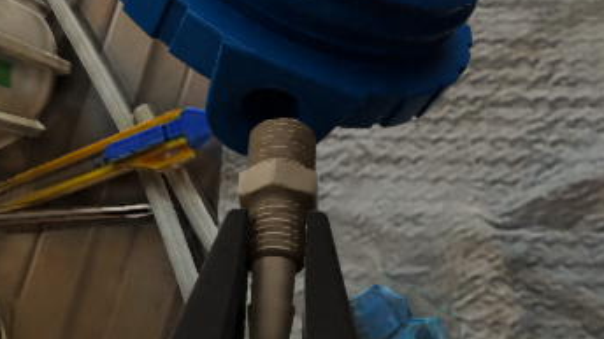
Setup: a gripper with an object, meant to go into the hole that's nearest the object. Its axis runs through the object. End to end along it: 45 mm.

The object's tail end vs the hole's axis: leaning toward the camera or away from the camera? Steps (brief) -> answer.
Leading end at (283, 137)
30 mm back along its center line: (273, 271)
If it were straight, that would be at (277, 258)
The difference has a component of 14.5 px away from the camera
At about 3.55 px/mm, that's 14.5 / 3.55 = 4.1 mm
Its tail end leans asin(4.1 / 30) = 8° that way, so its leading end points toward the camera
=> away

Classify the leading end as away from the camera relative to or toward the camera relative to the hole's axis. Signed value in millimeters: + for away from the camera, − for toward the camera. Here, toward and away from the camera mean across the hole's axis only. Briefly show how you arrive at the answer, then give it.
Leading end at (283, 137), hole at (268, 117)
Gap along the axis ≈ 14.5 mm
Pushed straight in, it lands at (285, 90)
Its miss has a component of 27.1 px toward the camera
Scale that way ≈ 3.44 px/mm
Offset = 27.1 / 3.44 = 7.9 mm
=> -7.9

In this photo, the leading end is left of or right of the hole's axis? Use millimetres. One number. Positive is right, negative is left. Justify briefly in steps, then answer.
Leading end at (283, 137), hole at (268, 117)
Gap along the axis ≈ 14.5 mm
Pushed straight in, it lands at (285, 90)
Its miss has a component of 15.1 px right
Scale that way ≈ 4.61 px/mm
Offset = 15.1 / 4.61 = 3.3 mm
=> 3.3

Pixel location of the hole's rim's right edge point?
(308, 119)

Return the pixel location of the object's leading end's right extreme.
(316, 139)

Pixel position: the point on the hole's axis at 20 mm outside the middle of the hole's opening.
(264, 183)

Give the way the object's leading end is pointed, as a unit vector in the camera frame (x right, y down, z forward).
[-0.02, -0.75, 0.66]

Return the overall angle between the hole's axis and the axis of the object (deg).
8
